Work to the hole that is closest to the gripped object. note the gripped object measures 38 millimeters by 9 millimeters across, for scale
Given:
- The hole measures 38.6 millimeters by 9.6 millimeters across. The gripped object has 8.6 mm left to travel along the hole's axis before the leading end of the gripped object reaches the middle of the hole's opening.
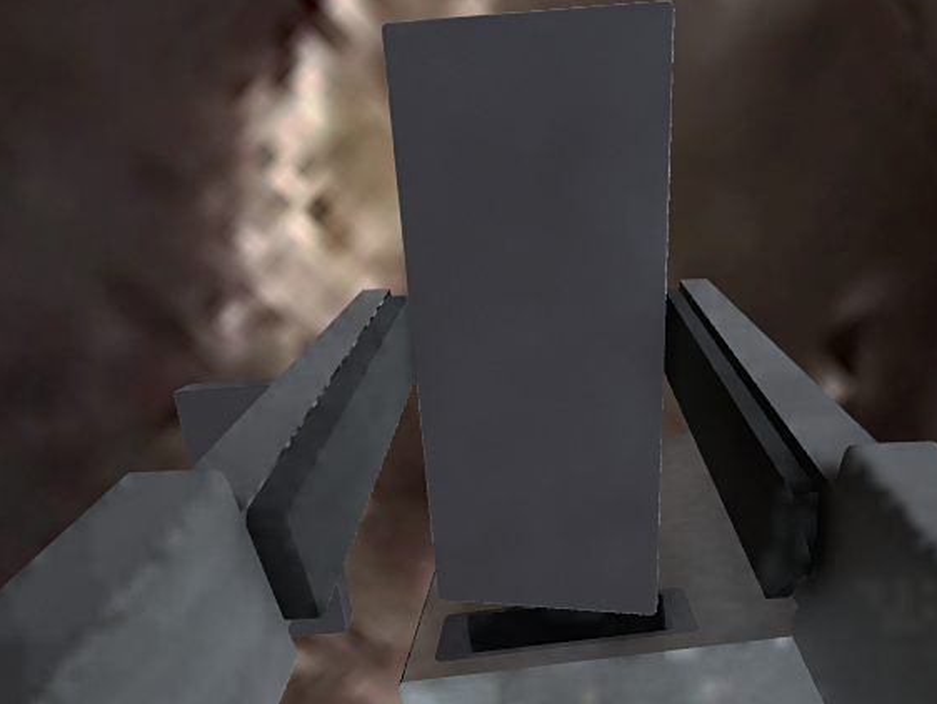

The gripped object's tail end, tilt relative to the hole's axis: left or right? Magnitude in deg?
right, 5°

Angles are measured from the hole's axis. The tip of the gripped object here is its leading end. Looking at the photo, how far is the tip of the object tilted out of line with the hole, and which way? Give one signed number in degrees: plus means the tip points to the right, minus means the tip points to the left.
-5°

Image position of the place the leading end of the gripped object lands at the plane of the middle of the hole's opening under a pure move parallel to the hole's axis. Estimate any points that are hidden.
[553, 631]

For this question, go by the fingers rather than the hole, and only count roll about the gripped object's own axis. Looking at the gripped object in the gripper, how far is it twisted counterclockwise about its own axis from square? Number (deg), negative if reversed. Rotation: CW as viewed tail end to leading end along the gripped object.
-9

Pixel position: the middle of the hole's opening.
[565, 622]

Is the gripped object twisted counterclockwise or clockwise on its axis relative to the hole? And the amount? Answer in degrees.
clockwise, 9°

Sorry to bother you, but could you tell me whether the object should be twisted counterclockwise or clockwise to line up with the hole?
Counterclockwise

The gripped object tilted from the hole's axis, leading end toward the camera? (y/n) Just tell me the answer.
no

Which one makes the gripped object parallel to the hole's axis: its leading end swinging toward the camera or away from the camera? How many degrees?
toward, 2°

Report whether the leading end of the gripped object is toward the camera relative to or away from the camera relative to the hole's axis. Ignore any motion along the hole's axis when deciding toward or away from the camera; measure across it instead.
toward

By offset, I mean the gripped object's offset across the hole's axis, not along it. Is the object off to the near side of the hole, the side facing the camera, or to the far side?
near

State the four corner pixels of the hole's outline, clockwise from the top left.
[466, 616], [662, 592], [674, 629], [458, 654]

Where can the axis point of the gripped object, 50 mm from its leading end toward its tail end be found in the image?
[537, 316]

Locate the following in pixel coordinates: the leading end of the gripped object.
[547, 591]

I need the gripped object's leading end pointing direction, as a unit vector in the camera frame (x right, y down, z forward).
[0.03, 0.96, 0.26]
